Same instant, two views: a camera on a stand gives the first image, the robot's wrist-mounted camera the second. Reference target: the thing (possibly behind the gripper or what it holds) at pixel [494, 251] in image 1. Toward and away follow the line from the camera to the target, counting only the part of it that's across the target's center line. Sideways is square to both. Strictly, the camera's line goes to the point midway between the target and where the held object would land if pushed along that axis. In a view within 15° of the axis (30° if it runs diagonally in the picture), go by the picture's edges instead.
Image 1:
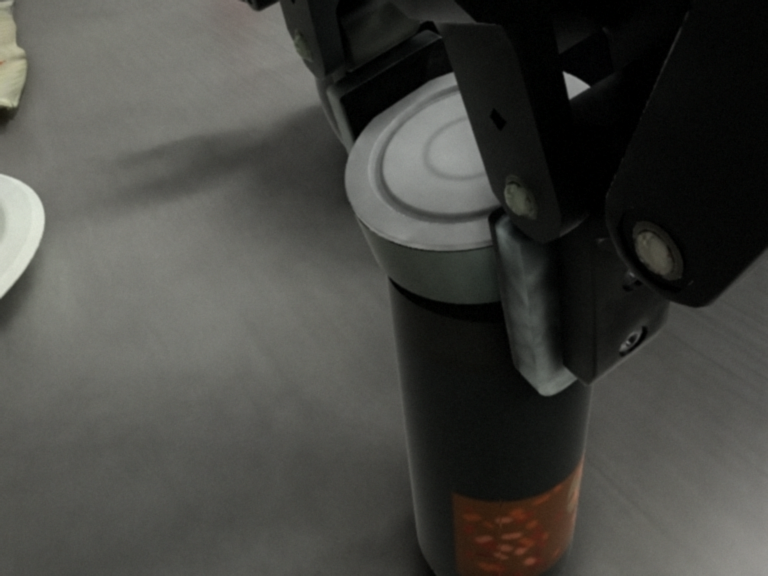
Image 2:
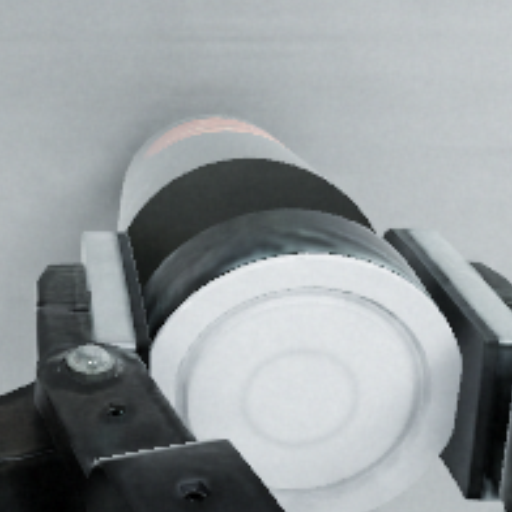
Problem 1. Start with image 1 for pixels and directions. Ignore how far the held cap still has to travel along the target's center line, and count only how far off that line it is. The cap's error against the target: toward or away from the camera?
Toward
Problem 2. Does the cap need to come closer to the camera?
No.
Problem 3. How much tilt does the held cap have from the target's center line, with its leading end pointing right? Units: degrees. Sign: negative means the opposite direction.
10
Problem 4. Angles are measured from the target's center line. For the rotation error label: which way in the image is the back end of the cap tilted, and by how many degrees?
Left, 10°
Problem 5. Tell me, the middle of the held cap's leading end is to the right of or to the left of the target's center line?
left
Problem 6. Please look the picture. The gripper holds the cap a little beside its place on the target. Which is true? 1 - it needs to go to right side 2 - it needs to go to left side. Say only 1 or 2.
1
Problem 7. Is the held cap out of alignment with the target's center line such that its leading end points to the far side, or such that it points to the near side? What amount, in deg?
15 deg to the far side
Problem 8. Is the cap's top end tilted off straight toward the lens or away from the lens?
Toward the lens, 15 degrees.
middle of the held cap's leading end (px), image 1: (485, 205)
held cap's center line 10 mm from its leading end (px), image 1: (473, 159)
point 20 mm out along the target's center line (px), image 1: (494, 149)
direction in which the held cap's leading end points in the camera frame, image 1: [0.29, 0.60, 0.74]
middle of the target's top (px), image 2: (249, 293)
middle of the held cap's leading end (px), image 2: (276, 342)
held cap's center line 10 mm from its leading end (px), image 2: (294, 386)
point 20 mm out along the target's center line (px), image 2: (265, 330)
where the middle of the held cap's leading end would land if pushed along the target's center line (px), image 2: (266, 319)
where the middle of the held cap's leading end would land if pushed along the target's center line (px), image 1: (485, 265)
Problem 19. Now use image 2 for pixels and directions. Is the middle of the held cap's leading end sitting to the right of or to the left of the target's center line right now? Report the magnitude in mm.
0.8 mm right
